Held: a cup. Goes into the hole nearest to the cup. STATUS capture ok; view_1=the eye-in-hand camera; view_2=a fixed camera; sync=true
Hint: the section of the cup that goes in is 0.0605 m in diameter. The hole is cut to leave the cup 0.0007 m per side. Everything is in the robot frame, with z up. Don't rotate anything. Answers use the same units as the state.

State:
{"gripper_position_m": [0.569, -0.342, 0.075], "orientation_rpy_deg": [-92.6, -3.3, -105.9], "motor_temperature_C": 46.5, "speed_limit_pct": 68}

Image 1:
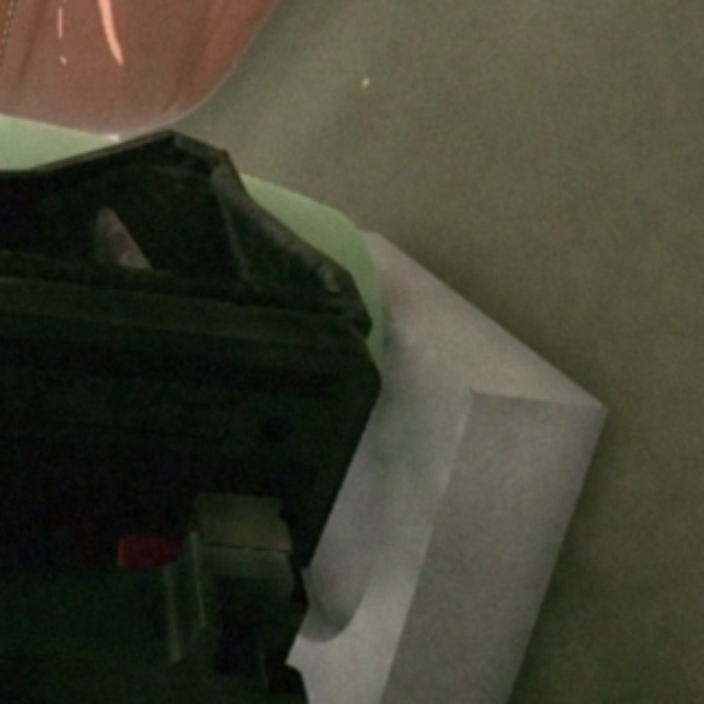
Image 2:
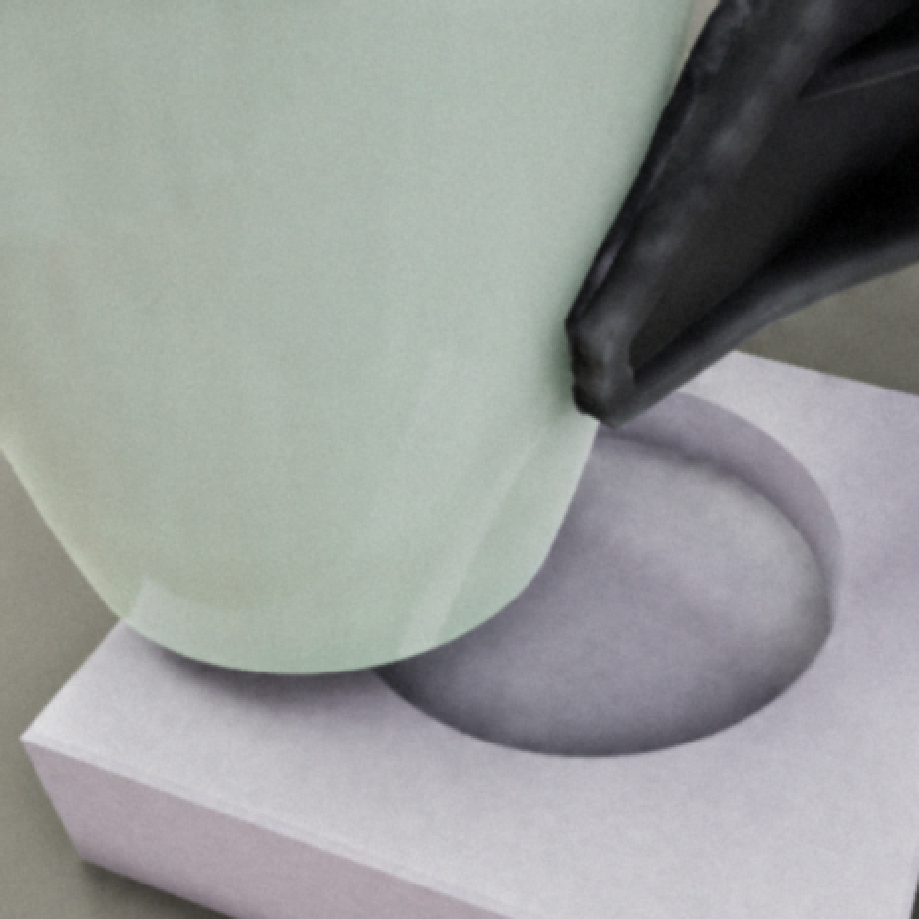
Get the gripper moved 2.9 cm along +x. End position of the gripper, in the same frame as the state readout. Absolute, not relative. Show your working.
Now at [0.569, -0.342, 0.075]
Move by [0.029, 0.000, 0.000]
x: 0.569 + 0.029 = 0.598
y: -0.342 + 0.000 = -0.342
z: 0.075 + 0.000 = 0.075
Answer: [0.598, -0.342, 0.075]

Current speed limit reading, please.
68%
